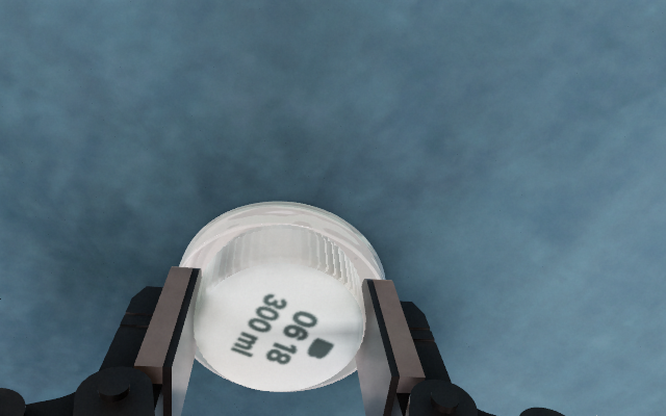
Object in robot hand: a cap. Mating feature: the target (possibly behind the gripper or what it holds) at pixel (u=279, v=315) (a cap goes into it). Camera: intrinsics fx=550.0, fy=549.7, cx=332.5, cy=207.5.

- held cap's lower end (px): (281,288)
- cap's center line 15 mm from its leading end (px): (280,327)
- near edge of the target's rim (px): (291,226)
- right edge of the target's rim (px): (384,327)
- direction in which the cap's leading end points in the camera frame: [-0.07, -0.49, 0.87]
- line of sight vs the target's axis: 42°
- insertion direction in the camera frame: [0.00, -0.50, 0.86]
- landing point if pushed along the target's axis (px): (282,282)
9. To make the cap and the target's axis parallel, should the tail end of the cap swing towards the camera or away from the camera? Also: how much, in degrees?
away, 1°
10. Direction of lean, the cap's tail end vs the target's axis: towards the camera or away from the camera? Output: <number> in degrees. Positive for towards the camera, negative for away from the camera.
1
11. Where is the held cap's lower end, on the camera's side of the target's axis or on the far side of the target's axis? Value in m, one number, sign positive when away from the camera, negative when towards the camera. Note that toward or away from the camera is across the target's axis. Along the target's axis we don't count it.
-0.012
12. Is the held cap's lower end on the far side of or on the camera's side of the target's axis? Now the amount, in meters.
camera's side, 0.012 m
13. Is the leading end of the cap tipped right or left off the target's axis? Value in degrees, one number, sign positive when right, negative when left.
-4
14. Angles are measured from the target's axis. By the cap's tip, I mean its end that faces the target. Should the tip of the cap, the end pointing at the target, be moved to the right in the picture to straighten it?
Yes
